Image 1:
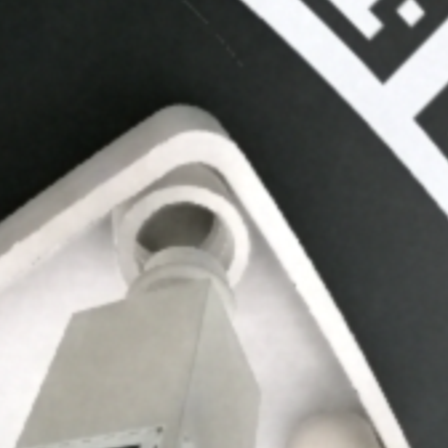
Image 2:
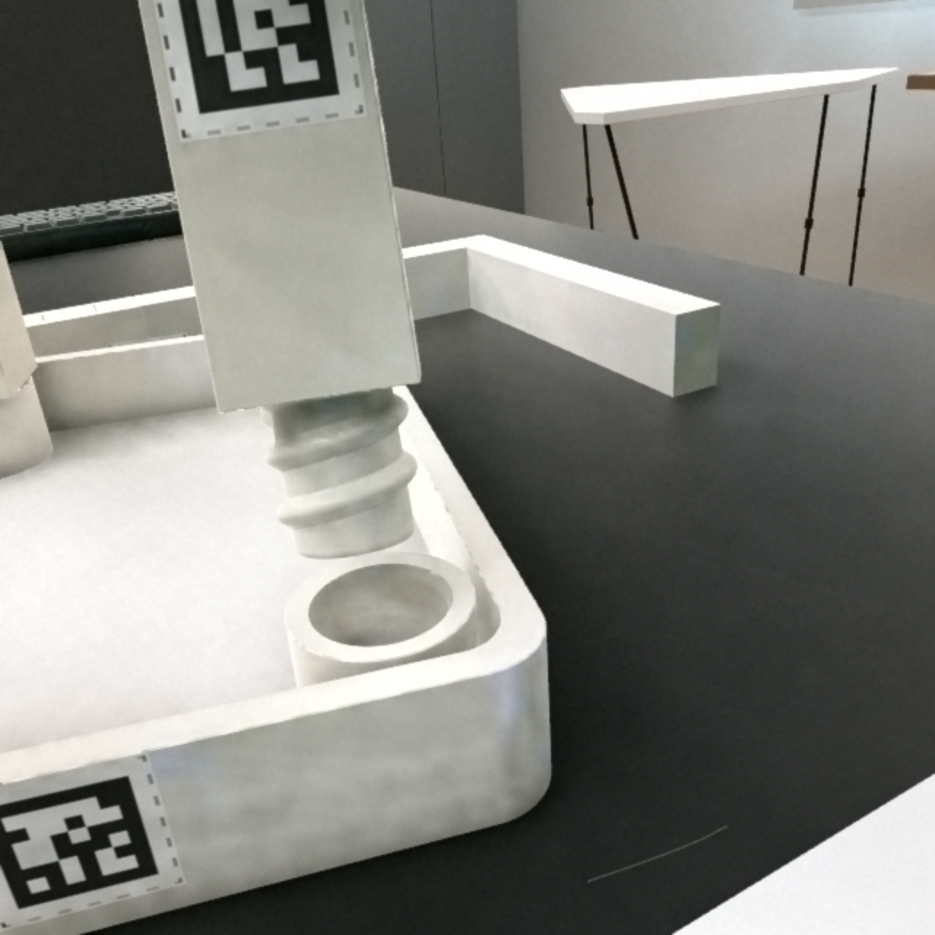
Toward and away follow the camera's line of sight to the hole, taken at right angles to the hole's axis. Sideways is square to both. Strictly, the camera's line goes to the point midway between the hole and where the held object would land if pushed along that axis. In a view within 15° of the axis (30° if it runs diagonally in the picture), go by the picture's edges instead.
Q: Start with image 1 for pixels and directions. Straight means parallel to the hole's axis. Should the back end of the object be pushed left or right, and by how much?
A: Right, 16°
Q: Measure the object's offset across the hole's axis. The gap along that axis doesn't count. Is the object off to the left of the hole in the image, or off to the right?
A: It's off to the left.
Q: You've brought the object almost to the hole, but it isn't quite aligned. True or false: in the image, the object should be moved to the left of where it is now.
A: False
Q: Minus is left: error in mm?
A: -1.7 mm
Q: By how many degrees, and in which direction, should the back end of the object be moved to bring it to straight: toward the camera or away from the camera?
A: 6°, toward the camera
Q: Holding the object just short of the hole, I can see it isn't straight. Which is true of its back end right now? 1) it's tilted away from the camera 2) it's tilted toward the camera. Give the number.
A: 1
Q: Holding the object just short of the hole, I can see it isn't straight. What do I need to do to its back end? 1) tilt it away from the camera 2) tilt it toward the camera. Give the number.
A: 2
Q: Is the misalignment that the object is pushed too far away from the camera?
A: Yes
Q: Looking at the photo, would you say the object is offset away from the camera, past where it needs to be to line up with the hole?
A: Yes
